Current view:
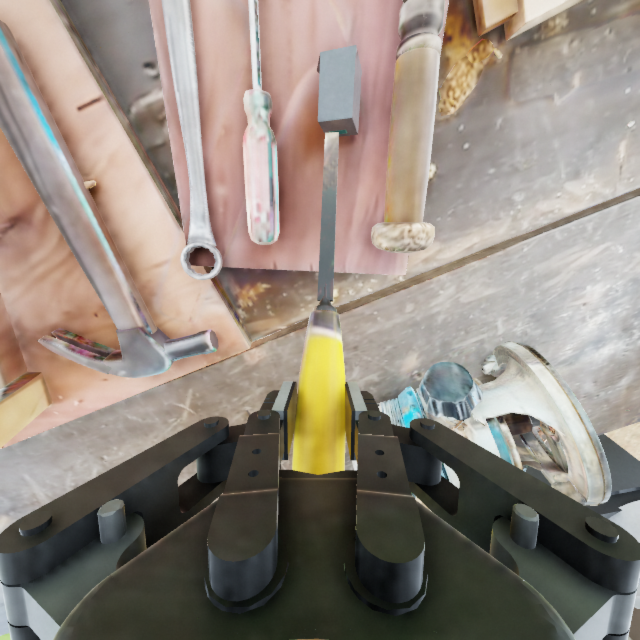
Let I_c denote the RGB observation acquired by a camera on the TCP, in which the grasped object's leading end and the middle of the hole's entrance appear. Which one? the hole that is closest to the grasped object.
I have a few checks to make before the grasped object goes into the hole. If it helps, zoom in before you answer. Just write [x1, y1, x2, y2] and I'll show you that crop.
[300, 100, 400, 200]
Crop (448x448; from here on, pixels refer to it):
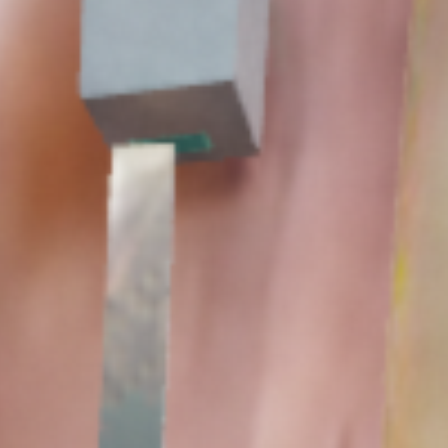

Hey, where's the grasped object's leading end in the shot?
(143, 147)

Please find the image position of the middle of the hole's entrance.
(171, 145)

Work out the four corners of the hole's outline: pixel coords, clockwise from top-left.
(134, 141), (201, 134), (207, 148), (141, 155)

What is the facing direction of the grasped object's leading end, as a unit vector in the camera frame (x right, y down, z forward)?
[0.04, -0.98, 0.18]

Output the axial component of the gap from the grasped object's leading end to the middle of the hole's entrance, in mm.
4.1 mm

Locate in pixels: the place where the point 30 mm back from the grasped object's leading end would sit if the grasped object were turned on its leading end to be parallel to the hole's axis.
(133, 374)

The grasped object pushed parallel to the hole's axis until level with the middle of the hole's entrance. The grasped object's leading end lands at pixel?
(145, 114)

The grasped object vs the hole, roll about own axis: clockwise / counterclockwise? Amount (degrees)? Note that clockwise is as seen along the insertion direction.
Can't tell exactly from this view: somewhere between 40.0 degrees clockwise and 6.0 degrees clockwise. I'd look again from closer, or from another side.

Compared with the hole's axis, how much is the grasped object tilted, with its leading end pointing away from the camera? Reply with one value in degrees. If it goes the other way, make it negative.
18.9

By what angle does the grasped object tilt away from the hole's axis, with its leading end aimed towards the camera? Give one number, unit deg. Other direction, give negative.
-18.9

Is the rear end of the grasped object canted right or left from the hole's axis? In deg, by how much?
right, 0.4 degrees

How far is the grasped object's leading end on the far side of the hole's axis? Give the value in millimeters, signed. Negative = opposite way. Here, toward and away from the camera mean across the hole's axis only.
-7.9

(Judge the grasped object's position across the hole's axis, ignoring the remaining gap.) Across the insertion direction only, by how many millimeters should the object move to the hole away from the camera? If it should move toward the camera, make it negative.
+7.9 mm

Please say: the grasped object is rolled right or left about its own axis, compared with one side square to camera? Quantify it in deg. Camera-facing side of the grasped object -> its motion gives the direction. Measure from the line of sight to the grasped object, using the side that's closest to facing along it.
Hard to tell from this view: probably between 21.0 degrees left and 13.0 degrees right. A closer look or another angle would help.
